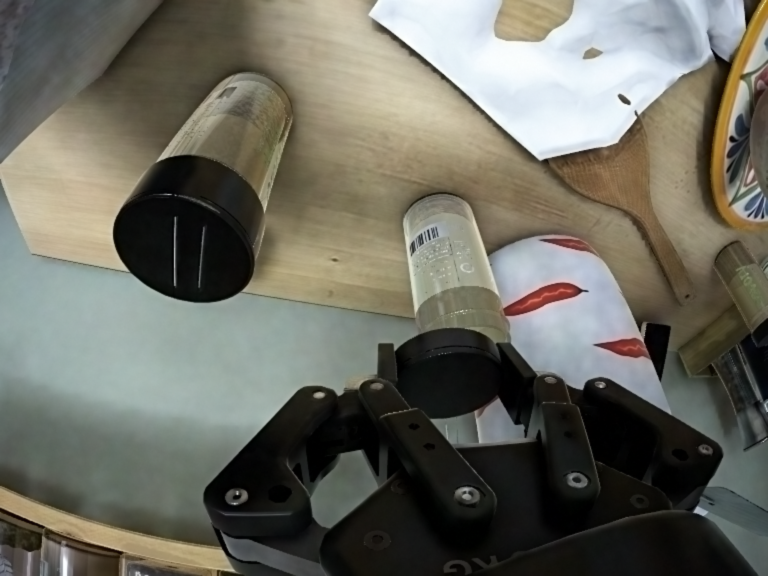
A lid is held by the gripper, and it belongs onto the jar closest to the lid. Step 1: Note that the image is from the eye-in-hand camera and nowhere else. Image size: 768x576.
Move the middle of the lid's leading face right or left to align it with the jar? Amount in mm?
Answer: 12 mm right
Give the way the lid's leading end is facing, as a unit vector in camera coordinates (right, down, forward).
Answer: [-0.02, -0.63, 0.77]
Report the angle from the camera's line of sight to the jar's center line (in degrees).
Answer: 62.4
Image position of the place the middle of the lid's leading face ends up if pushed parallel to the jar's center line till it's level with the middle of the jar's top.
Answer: [440, 343]
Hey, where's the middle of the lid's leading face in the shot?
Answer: [444, 366]
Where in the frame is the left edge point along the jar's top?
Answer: [420, 358]
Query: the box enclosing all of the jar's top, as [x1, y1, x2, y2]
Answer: [419, 324, 510, 371]
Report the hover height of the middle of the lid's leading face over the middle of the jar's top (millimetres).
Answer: 12
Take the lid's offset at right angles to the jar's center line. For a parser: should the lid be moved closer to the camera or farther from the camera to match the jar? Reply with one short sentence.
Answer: It should be moved farther from the camera.
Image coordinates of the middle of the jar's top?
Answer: [466, 350]
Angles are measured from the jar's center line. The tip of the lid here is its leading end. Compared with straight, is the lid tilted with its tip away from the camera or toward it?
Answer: It's tilted with its tip away from the camera.
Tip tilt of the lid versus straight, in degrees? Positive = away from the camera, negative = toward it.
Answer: +11.7°
